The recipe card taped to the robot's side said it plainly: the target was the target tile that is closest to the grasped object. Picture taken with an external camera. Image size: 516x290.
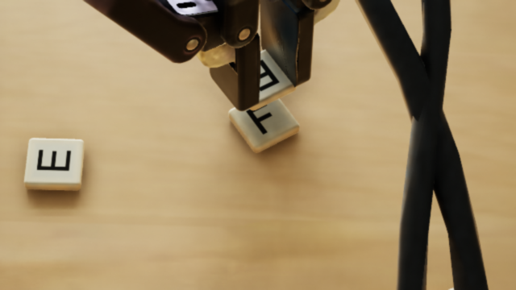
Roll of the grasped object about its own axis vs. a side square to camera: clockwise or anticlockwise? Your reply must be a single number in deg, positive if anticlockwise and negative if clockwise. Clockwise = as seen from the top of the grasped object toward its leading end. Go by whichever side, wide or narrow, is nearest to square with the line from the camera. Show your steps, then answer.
Across its leading end, its midline runs from x=237, y=93 to x=283, y=71
Square to the camera, that would run from x=233, y=80 to x=287, y=84
So it's rolled about 36° anticlockwise
Answer: 36
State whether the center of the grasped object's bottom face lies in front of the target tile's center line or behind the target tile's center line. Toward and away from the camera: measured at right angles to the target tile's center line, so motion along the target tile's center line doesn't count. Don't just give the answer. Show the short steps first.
Leading end at x=260, y=82, target tile at x=264, y=117
Gap along the axis ≈ 7.0 mm
Pushed straight on, it lands at x=259, y=94
Its miss has a component of 23.3 px away from the viewer
Scale that way ≈ 2.37 px/mm
Offset = 23.3 / 2.37 = 9.8 mm
Answer: Behind
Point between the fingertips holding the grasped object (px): x=260, y=78
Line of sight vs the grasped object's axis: 36 deg
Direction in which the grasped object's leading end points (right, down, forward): [-0.04, 0.54, 0.84]
